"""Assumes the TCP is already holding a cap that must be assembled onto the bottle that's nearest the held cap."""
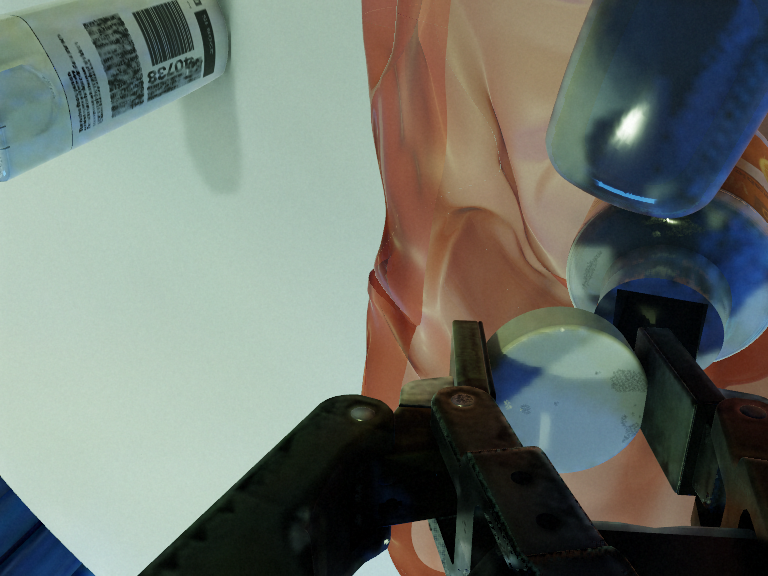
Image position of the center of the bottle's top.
(655, 330)

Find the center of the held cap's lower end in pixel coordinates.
(554, 380)

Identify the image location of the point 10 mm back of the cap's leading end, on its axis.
(561, 401)

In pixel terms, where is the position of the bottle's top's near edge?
(674, 280)

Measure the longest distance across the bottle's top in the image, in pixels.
134 px

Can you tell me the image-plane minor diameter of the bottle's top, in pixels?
101 px

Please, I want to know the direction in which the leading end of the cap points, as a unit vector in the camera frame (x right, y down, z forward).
[0.06, -0.36, 0.93]

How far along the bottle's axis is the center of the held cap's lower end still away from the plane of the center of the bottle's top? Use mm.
21 mm

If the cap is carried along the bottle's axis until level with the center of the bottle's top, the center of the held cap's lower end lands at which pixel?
(573, 332)

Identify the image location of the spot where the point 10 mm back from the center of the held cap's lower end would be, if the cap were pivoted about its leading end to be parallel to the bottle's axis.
(543, 406)

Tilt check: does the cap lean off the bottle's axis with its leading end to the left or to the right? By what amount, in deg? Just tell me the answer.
left, 21 degrees

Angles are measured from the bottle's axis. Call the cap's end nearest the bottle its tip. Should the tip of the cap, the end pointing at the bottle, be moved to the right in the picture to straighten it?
Yes

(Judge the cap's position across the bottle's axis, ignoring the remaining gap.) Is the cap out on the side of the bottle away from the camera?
Yes

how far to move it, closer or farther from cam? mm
closer, 8 mm

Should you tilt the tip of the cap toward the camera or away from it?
toward
